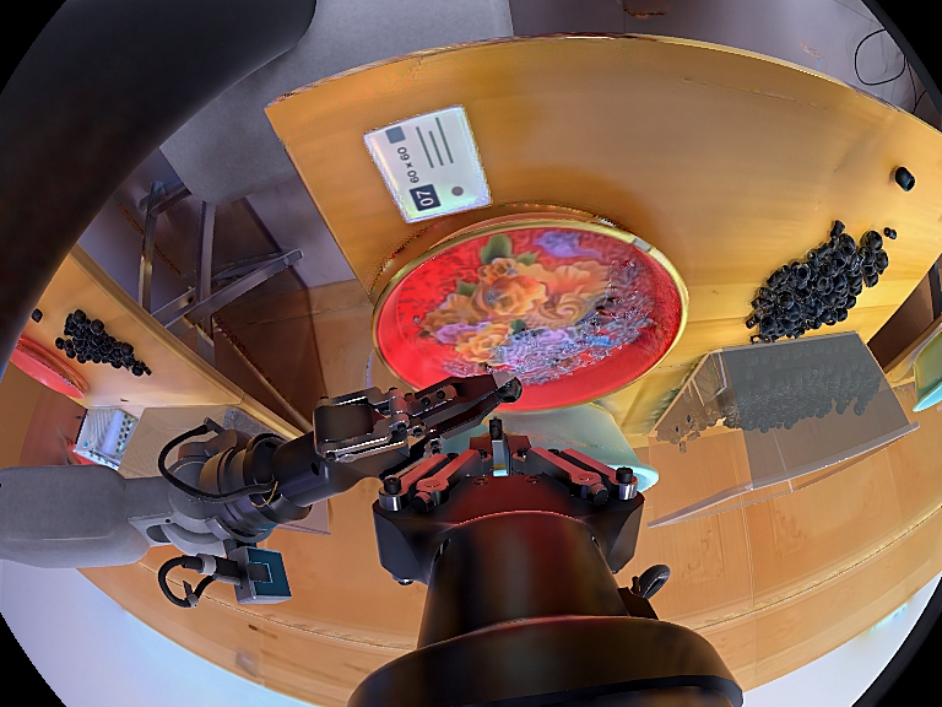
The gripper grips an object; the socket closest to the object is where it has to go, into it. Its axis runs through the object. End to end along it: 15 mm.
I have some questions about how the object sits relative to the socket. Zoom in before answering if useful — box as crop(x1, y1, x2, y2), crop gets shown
crop(420, 370, 550, 500)
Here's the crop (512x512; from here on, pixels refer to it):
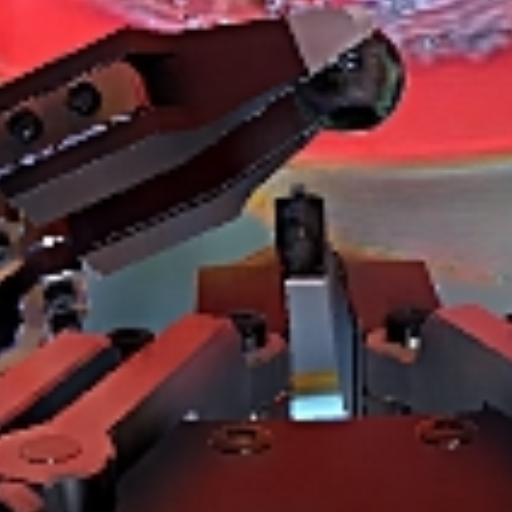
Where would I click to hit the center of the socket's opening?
(351, 118)
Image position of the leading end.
(298, 186)
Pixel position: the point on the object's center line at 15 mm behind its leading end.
(302, 279)
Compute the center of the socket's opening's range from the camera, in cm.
22.7 cm
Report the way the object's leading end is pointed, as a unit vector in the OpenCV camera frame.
[-0.03, -0.94, 0.33]
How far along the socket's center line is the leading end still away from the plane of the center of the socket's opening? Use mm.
7 mm
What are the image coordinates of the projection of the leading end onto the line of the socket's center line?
(353, 159)
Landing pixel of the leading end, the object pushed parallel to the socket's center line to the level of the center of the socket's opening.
(297, 145)
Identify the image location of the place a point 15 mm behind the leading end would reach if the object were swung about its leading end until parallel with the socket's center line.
(301, 275)
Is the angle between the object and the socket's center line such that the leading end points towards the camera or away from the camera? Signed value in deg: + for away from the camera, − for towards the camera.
-12.5
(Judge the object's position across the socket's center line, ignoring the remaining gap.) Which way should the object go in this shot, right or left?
It should go right.
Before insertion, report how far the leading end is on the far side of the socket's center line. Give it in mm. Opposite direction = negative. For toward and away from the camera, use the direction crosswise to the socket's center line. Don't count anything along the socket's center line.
10
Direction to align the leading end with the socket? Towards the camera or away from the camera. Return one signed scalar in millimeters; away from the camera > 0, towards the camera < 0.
-10
